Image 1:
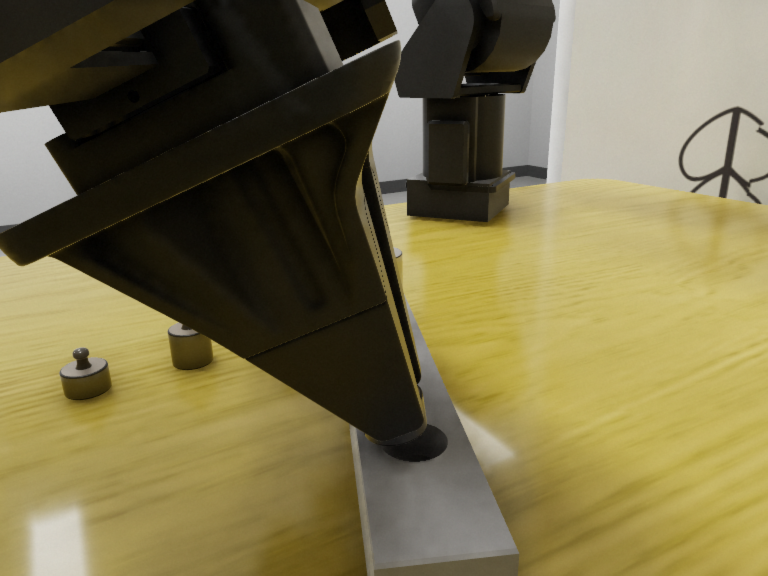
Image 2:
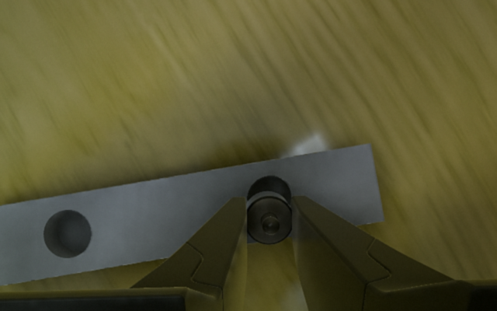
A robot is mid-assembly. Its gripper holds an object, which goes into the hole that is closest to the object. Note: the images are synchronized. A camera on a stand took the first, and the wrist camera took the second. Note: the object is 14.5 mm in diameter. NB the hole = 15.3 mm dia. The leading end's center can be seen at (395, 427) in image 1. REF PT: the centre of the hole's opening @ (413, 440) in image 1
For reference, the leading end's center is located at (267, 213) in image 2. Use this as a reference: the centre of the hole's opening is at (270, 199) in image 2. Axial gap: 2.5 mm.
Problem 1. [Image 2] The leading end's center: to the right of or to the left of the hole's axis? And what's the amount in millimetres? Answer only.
Left, 1 mm

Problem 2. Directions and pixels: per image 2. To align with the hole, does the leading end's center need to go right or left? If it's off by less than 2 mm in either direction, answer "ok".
ok

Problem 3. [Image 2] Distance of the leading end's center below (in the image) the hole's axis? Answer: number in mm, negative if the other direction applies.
4

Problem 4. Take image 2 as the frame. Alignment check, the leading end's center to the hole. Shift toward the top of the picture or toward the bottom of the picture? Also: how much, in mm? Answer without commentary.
Up, 4 mm

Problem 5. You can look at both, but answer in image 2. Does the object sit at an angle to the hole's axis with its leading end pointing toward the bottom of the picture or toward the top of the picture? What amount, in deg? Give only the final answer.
Up, 8 deg

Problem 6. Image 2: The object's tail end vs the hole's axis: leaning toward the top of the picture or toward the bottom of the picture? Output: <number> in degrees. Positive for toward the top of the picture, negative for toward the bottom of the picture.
-8
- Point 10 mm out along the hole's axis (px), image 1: (413, 402)
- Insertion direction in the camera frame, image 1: [0.02, 0.94, 0.34]
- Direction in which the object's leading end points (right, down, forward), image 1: [0.15, 0.92, 0.36]
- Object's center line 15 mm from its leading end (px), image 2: (271, 227)
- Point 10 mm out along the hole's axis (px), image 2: (272, 202)
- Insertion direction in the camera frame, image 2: [0.00, 0.04, 1.00]
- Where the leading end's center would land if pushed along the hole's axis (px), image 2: (266, 212)
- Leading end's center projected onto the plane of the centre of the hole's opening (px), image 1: (395, 437)
